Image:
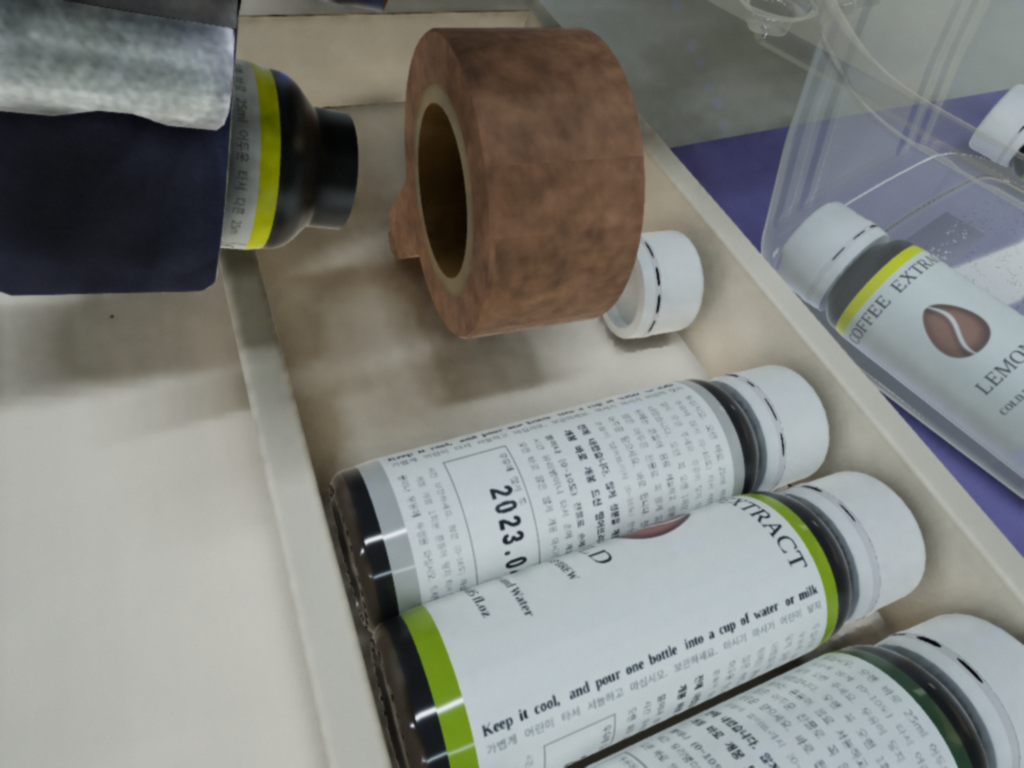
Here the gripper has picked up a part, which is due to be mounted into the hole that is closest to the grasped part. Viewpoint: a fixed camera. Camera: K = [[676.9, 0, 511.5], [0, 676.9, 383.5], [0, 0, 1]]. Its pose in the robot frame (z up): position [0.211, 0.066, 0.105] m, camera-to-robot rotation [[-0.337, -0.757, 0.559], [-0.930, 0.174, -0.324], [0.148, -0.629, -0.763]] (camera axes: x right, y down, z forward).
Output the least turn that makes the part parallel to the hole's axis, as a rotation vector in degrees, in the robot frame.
[-15, 0, -1]

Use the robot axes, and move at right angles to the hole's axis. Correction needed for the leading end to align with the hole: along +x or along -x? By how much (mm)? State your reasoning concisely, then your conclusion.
Move down in the image ≈ 4.2 mm, along [-0.58, 0.00, -0.81]
Move farther from the camera ≈ 3.2 mm, along [0.81, 0.00, -0.58]
x: 4.2 × -0.58 + 3.2 × 0.81 = 0.2 mm
So: 0.2 mm +x

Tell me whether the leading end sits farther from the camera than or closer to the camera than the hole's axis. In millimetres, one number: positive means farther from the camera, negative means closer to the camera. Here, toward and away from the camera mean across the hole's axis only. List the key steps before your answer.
Leading end at (340, 171), hole at (440, 193)
Gap along the axis ≈ 15.2 mm
Pushed straight in, it lands at (443, 164)
Its miss has a component of 5.5 px closer to the camera
Scale that way ≈ 1.76 px/mm
Offset = 5.5 / 1.76 = 3.1 mm
So: -3.1

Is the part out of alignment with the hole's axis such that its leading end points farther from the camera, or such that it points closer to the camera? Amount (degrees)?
10° farther

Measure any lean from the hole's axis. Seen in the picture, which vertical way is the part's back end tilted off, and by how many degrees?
Up, 11°

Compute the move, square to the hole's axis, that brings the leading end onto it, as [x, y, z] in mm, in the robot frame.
[0.1, 0.0, -5.3]

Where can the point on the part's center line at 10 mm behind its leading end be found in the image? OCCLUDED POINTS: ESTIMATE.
(266, 161)

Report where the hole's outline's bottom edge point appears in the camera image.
(449, 278)

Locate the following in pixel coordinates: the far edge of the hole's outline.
(420, 194)

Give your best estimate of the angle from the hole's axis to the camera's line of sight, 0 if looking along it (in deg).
75

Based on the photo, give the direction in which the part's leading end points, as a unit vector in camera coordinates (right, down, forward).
[0.85, -0.02, 0.52]

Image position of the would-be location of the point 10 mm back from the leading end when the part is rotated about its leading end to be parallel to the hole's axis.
(266, 177)

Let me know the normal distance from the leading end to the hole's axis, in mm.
5.3
